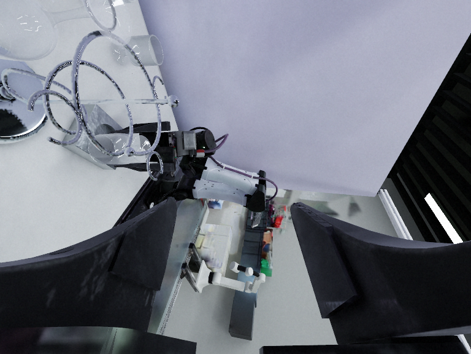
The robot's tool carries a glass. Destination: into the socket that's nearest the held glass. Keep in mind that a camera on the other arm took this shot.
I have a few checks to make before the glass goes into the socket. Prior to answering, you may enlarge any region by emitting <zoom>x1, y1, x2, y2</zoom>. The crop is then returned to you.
<zoom>60, 80, 180, 200</zoom>
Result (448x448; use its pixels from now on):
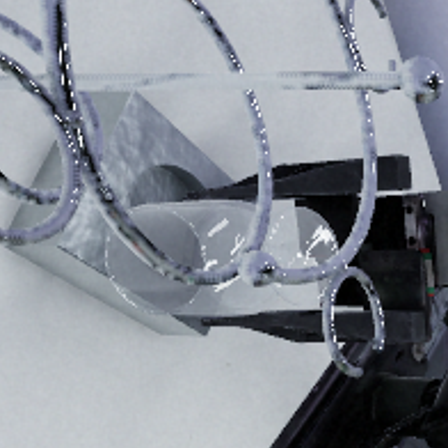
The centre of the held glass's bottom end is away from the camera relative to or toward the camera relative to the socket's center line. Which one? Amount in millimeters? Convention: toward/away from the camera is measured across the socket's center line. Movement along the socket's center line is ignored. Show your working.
Leading end at (159, 260), socket at (174, 222)
Gap along the axis ≈ 5.0 mm
Pushed straight in, it lands at (152, 260)
Its miss has a component of 24.6 px toward the camera
Scale that way ≈ 1.32 px/mm
Offset = 24.6 / 1.32 = 18.6 mm
Answer: toward, 18.6 mm
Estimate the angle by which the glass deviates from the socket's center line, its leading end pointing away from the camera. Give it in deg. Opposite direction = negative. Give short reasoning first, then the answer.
If it were straight, the glass would be seen about 45° from end-on
It's seen about 38° from end-on
Its tail end leans 45 - 38 = 7° toward the camera, so its leading end points away from the camera
Answer: +7
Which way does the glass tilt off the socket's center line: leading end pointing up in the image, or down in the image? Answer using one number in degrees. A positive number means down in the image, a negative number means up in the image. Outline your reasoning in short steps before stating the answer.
Leading end at (159, 260)
50 mm back along its center line: (221, 258)
If it were straight, that would be at (229, 262)
The difference has a component of 3.8 px up in the image
At about 1.68 px/mm, that's 3.8 / 1.68 = 2.3 mm
Its tail end leans asin(2.3 / 50) = 3° that way, so its leading end points down in the image
Answer: +3
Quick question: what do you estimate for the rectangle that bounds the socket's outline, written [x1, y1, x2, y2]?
[124, 164, 217, 279]
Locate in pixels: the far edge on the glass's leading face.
(207, 260)
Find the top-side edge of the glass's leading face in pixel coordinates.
(153, 204)
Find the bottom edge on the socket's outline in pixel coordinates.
(178, 279)
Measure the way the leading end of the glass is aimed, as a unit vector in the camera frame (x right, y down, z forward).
[-0.95, -0.02, 0.30]
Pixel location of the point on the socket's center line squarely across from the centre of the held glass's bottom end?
(181, 223)
